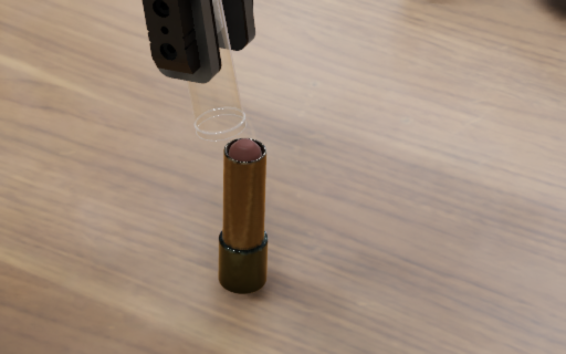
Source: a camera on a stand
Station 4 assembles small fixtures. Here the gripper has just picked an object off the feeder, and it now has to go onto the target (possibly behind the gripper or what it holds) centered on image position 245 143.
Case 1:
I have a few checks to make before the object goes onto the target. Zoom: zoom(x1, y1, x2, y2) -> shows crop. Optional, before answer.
zoom(160, 60, 280, 180)
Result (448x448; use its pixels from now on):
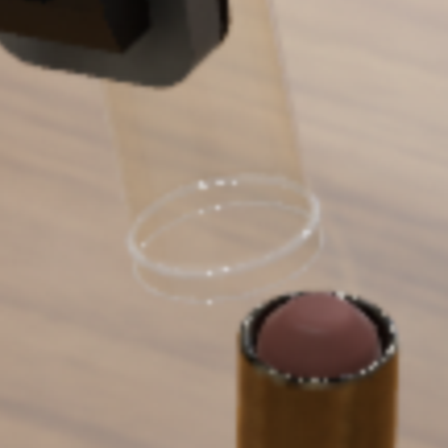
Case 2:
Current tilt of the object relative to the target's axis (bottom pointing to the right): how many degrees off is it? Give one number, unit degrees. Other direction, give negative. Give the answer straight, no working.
11
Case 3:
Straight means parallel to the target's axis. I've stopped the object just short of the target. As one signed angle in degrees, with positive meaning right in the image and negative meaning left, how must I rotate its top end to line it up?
11°
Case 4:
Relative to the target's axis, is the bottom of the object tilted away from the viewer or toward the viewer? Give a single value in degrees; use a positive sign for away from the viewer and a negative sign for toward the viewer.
-6
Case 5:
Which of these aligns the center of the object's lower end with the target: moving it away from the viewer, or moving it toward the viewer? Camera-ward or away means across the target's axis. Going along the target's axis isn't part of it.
toward
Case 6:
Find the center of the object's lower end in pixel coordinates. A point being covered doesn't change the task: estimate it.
[229, 253]
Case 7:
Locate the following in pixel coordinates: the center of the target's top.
[319, 309]
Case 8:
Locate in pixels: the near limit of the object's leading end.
[226, 302]
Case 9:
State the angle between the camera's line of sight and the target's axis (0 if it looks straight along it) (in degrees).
54°
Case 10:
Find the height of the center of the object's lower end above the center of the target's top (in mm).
3.0 mm
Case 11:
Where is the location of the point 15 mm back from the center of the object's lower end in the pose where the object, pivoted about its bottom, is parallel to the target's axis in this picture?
[230, 121]
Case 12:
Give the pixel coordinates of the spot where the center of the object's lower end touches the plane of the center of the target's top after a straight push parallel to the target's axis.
[228, 279]
